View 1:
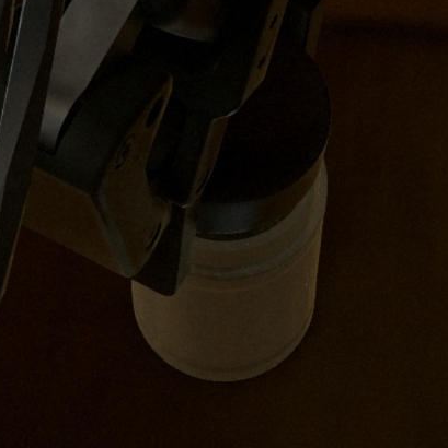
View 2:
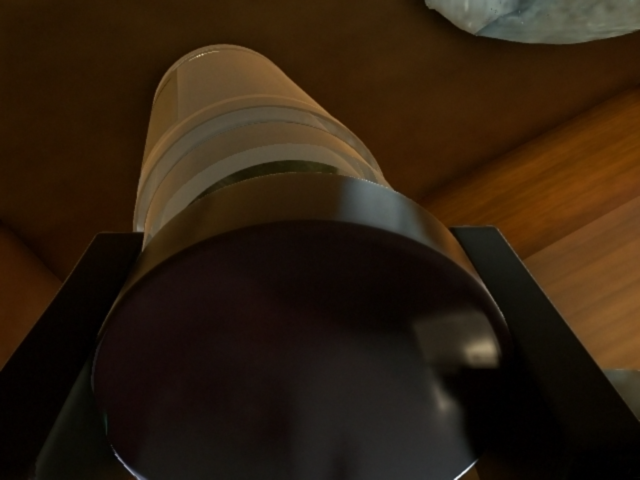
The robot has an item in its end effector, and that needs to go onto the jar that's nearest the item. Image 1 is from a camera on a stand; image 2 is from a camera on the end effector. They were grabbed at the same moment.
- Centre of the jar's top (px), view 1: (224, 159)
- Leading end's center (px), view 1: (210, 136)
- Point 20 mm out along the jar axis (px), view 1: (223, 121)
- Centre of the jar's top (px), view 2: (286, 277)
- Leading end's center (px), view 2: (304, 335)
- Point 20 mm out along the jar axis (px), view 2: (326, 380)
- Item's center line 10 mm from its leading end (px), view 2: (306, 397)
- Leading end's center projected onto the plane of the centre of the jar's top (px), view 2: (288, 292)
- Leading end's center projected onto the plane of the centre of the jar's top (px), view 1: (211, 154)
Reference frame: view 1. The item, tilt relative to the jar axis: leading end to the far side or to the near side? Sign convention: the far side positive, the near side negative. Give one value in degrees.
-11
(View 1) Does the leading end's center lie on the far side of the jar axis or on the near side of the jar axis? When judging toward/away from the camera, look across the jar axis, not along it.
Far side
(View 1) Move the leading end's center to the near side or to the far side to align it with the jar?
Near side
